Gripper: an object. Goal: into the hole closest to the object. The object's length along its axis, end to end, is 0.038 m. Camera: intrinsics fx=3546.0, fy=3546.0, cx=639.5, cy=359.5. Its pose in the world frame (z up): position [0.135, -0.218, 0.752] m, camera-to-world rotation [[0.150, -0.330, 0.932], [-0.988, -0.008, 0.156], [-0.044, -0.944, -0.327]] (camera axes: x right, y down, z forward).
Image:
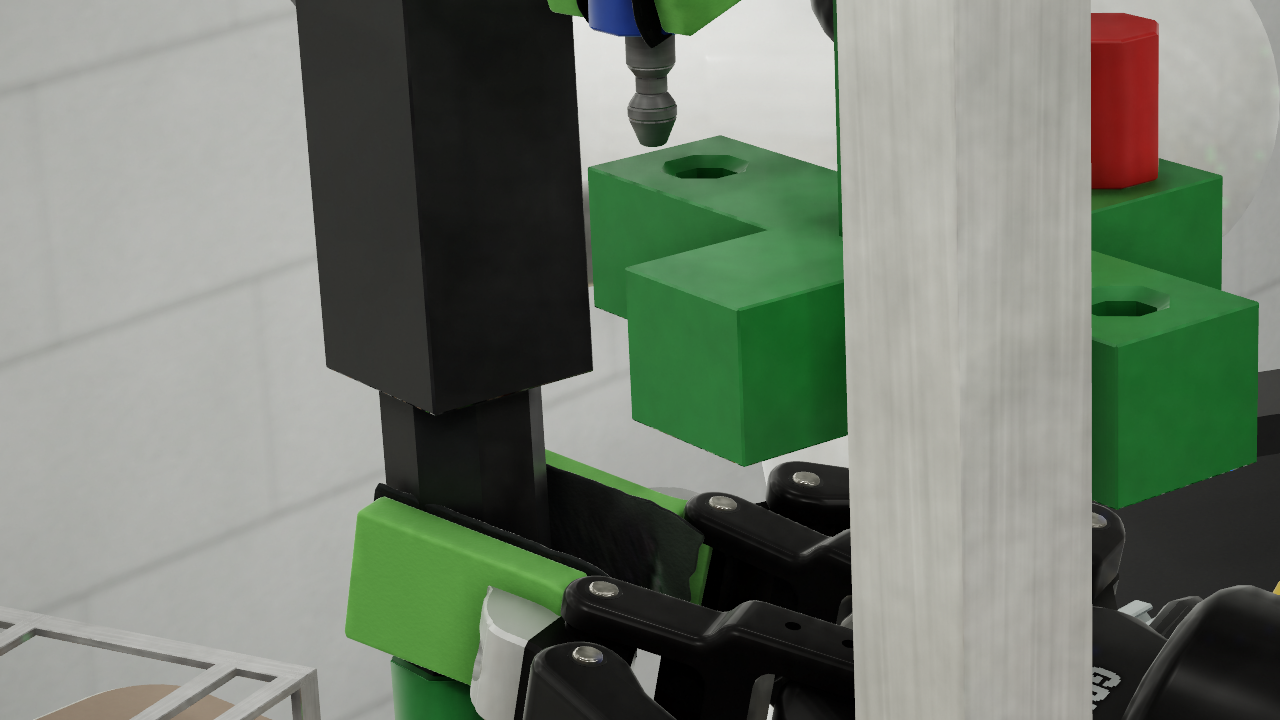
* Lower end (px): (653, 144)
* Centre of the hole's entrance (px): (704, 166)
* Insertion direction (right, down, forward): [0.04, 0.94, 0.33]
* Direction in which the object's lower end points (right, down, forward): [0.03, 0.96, 0.29]
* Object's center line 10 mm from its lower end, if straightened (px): (650, 75)
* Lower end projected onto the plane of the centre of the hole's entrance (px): (654, 167)
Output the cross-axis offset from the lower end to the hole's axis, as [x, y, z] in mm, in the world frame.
[0.4, -7.1, 0.0]
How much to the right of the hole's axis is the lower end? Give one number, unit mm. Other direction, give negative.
-7.1
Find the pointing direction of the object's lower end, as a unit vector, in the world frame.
[-0.04, 0.01, -1.00]
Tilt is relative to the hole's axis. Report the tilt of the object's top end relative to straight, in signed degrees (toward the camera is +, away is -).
-2°
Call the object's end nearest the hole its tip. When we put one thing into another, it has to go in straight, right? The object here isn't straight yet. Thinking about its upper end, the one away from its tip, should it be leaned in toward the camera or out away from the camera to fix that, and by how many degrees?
In toward the camera, 2 degrees.
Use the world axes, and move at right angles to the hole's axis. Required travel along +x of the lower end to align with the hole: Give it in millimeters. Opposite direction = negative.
0.4
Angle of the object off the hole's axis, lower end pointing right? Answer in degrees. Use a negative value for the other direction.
-1
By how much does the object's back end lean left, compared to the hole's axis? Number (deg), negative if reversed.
-1
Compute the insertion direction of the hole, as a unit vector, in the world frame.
[0.00, 0.00, -1.00]
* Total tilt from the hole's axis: 2 deg
